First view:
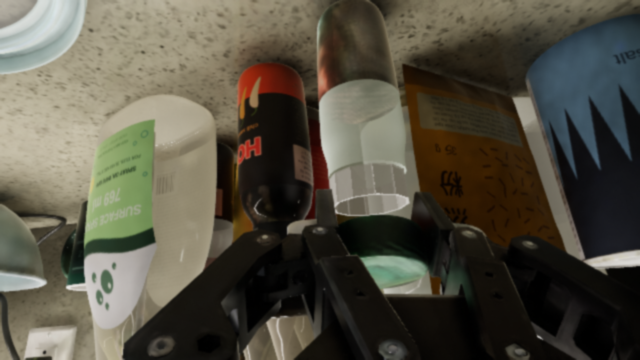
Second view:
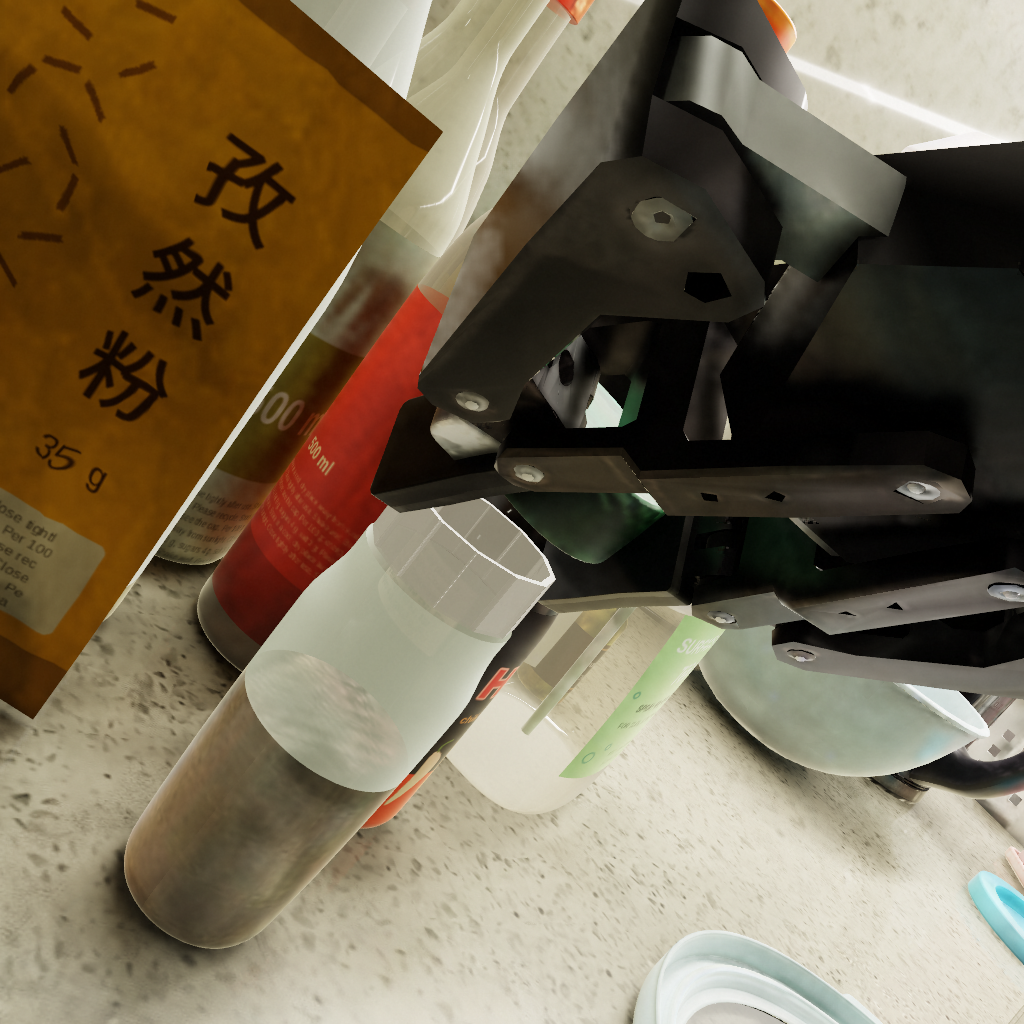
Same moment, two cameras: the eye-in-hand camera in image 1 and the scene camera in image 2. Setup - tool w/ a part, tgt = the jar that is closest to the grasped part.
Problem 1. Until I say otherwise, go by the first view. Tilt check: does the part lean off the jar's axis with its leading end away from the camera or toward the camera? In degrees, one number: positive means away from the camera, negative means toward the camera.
14.2

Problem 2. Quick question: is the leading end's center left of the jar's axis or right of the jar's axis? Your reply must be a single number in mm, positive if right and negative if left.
0.3

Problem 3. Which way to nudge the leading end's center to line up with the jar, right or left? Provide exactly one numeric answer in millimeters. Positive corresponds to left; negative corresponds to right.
0.3

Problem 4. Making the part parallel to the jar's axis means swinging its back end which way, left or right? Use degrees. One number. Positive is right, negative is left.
1.1

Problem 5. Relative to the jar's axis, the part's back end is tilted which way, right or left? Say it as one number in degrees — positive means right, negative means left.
-1.1

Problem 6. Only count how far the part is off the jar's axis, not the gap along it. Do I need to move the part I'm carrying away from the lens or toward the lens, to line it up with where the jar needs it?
I need to move it away from the lens.

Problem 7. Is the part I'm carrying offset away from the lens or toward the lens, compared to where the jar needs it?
It's offset toward the lens.

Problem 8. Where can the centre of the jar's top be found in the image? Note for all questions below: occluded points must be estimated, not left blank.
(370, 205)

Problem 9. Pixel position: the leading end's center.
(374, 236)

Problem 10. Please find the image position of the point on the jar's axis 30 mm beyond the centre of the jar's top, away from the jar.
(378, 271)

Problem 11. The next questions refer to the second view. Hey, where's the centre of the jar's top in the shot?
(485, 526)

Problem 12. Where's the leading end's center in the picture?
(537, 477)

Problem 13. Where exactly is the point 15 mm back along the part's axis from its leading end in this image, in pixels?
(594, 430)

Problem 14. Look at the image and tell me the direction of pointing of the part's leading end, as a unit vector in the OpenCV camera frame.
[-0.71, 0.59, 0.38]

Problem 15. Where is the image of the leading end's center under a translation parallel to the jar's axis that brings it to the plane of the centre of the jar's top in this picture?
(491, 535)

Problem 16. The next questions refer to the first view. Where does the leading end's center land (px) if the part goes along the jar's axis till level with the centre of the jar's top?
(370, 203)
